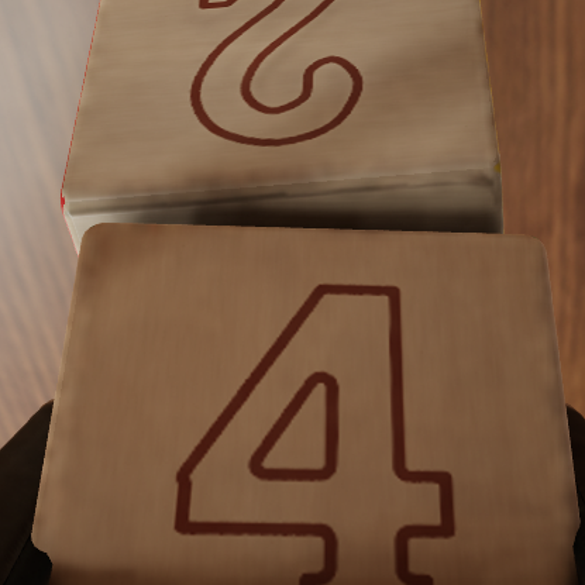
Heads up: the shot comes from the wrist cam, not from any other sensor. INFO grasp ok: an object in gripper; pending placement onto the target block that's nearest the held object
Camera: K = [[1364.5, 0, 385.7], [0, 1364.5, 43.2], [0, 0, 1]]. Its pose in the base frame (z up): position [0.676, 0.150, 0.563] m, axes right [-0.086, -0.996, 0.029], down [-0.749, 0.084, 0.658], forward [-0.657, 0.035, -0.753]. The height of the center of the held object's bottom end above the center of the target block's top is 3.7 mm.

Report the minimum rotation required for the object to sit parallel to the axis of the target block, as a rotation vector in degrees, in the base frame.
[1, 4, 0]
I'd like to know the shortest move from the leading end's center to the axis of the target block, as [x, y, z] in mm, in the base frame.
[-1.4, 0.6, 0.0]
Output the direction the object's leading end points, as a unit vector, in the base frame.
[0.07, -0.02, -1.00]
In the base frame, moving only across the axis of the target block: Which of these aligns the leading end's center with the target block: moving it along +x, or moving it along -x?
-x
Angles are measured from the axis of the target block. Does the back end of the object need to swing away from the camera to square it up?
No
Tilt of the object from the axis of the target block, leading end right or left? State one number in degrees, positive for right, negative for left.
0
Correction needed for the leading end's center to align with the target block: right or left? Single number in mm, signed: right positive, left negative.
-0.4
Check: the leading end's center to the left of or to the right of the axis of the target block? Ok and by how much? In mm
Right, 0.4 mm
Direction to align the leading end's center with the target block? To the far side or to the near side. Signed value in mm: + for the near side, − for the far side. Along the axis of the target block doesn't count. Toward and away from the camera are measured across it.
-1.5
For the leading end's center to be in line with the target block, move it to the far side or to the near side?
Far side
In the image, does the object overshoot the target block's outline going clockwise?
Yes.
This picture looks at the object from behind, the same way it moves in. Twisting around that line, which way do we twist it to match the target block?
Counterclockwise.
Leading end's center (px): (309, 350)
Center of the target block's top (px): (304, 321)
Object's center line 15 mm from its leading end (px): (305, 555)
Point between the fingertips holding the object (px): (307, 476)
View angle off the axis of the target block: 53°
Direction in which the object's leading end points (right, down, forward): [-0.02, -0.71, 0.70]
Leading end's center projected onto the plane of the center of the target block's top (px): (310, 308)
